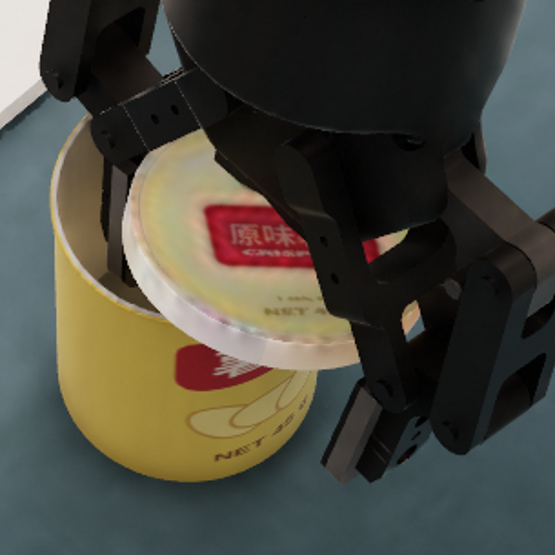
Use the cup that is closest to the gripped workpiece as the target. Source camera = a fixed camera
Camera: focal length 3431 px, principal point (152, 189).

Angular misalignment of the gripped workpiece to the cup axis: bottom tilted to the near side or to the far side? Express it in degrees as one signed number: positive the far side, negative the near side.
-15
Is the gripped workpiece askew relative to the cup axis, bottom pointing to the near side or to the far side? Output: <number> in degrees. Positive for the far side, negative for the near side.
-15
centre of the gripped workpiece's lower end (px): (276, 250)
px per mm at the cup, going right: 4.3
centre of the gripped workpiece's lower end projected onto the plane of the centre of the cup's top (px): (274, 278)
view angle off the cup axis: 30°
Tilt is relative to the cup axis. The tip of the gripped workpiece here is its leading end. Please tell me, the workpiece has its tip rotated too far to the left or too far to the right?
Too far to the left.
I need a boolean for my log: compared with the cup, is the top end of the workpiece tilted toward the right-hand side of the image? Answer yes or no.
yes
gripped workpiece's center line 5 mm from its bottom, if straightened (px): (277, 239)
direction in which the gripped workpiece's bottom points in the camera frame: [-0.18, 0.69, 0.71]
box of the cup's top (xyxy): [52, 74, 338, 322]
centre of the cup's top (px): (195, 195)
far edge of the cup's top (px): (204, 72)
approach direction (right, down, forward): [-0.01, 0.50, 0.86]
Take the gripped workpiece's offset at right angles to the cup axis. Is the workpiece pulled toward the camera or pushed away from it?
pulled
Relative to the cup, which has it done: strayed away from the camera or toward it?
toward
